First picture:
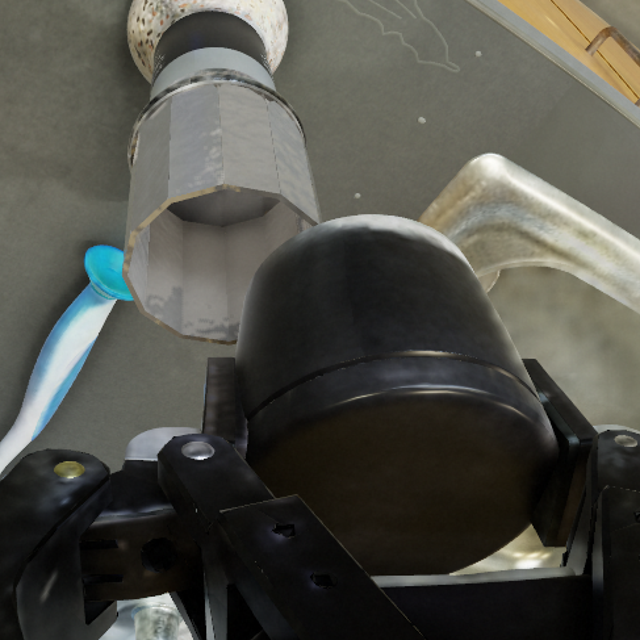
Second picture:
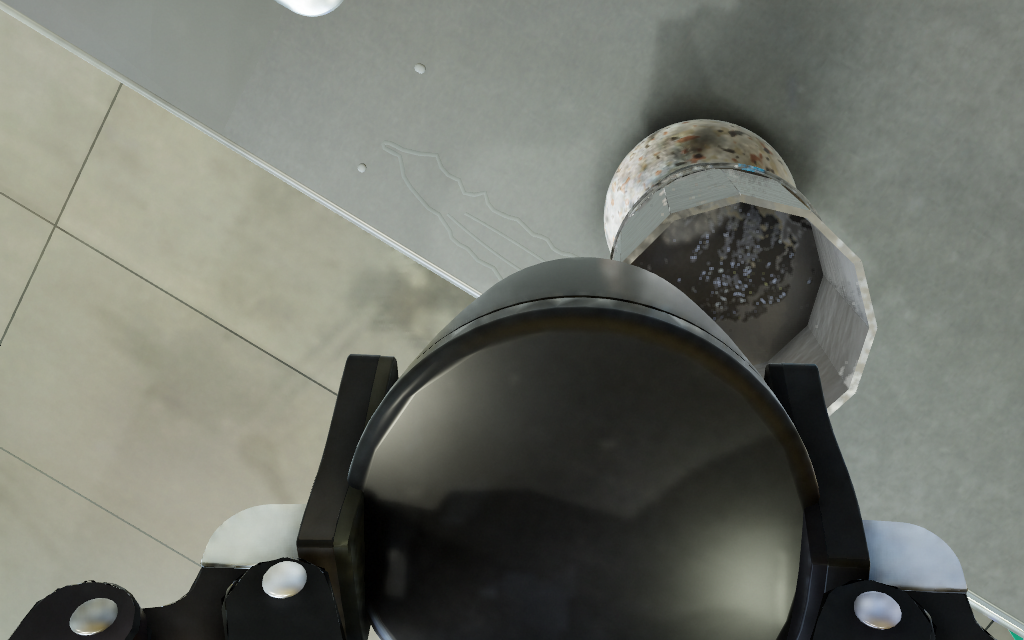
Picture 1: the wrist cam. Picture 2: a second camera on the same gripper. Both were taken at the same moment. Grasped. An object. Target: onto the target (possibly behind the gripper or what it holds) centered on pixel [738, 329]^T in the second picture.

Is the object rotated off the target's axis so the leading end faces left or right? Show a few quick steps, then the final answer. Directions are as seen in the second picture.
Leading end at [582, 401]
50 mm back along its center line: [583, 539]
If it were straight, that would be at [563, 529]
The difference has a component of 18.3 px right
At about 8.05 px/mm, that's 18.3 / 8.05 = 2.3 mm
Its rear end leans asin(2.3 / 50) = 3° that way, so its leading end points left
Answer: Left
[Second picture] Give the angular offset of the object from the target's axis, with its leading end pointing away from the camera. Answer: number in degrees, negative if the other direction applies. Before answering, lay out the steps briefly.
Leading end at [582, 401]
50 mm back along its center line: [583, 539]
If it were straight, that would be at [563, 529]
The difference has a component of 11.1 px away from the camera
At about 7.48 px/mm, that's 11.1 / 7.48 = 1.5 mm
Its rear end leans asin(1.5 / 50) = 2° that way, so its leading end points towards the camera
Answer: -2
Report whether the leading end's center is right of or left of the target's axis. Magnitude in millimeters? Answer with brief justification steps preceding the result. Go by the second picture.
Leading end at [582, 401], target at [738, 329]
Gap along the axis ≈ 22.2 mm
Pushed straight on, it lands at [588, 363]
Its miss has a component of 152.8 px left
Scale that way ≈ 5.4 px/mm
Offset = 152.8 / 5.4 = 28.3 mm
Answer: Left, 28.3 mm
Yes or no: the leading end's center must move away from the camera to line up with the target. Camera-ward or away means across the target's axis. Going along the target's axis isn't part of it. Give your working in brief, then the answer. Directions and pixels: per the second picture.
The second picture: leading end at [582, 401], target at [738, 329]
The first picture: leading end at [360, 308], target at [226, 270]
Let g be the gap along the axis, d the offset away from the second picture's camera, and s the offset to the right in the second picture
s ≈ -28.3 mm
In the second picture it looks 2.6 mm out along the axis: 0.27 g + 0.93 d + 0.25 s = 2.6
In the first picture it looks 9.8 mm out along the axis: 0.65 g - 0.76 d + 0.05 s = 9.8
Solving: g = 22.0 mm, d = 4.0 mm
Answer: No
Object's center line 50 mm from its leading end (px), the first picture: [389, 500]
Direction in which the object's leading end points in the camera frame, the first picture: [0.03, -0.62, 0.79]
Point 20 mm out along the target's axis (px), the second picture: [749, 360]
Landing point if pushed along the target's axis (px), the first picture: [345, 243]
